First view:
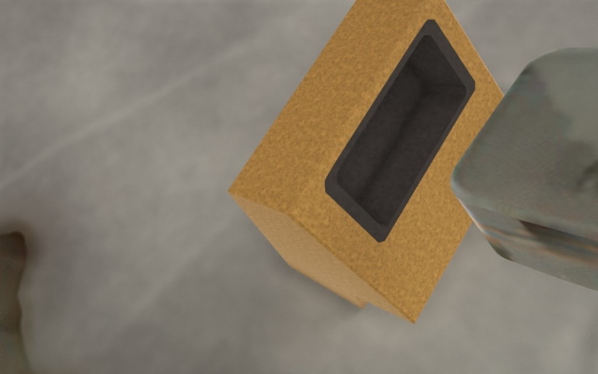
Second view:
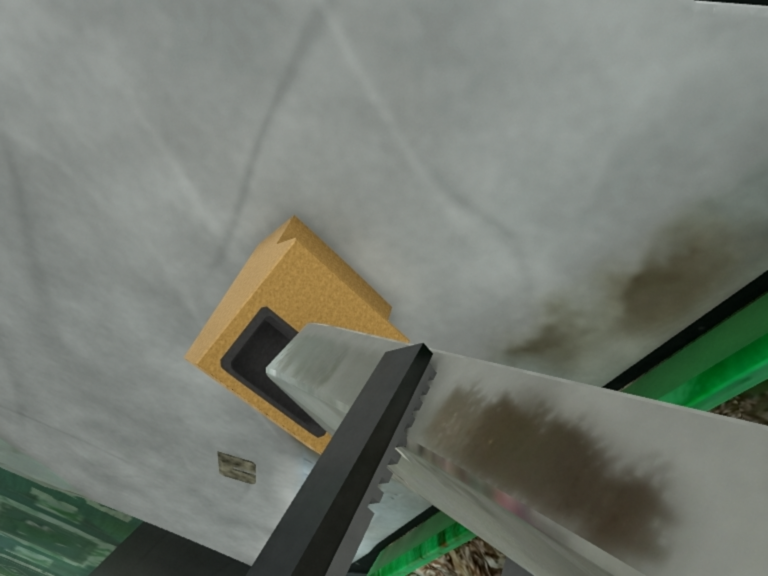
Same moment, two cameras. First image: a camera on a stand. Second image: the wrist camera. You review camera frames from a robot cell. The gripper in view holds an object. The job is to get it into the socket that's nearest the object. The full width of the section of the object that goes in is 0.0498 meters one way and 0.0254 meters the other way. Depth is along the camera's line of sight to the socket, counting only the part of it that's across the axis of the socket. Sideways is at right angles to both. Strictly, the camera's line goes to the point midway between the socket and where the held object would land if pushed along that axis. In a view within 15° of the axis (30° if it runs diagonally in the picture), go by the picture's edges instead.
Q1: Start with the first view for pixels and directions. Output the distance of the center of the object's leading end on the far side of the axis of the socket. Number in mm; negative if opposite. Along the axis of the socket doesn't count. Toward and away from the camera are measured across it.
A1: -0.1
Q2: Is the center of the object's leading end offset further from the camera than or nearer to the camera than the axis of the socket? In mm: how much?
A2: 0.1 mm nearer
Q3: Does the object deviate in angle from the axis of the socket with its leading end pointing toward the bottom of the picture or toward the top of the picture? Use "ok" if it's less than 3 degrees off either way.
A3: ok
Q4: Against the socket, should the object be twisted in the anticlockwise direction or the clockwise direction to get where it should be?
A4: anticlockwise
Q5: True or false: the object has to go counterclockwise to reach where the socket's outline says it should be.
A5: True.
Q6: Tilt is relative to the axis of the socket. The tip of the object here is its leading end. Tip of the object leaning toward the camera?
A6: No
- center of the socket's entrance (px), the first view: [405, 131]
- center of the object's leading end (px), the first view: [507, 148]
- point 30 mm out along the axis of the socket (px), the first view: [491, 146]
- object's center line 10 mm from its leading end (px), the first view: [541, 153]
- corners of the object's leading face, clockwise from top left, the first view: [527, 55], [562, 124], [487, 239], [442, 176]
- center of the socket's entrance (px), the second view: [293, 374]
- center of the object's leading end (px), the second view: [322, 383]
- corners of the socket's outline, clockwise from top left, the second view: [268, 313], [351, 380], [316, 431], [227, 366]
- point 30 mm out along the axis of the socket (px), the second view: [318, 381]
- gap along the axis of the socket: 34.8 mm
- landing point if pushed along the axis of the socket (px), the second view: [292, 374]
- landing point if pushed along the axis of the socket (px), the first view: [405, 130]
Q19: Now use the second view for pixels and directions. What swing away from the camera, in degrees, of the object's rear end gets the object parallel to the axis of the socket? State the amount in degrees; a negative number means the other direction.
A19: 1
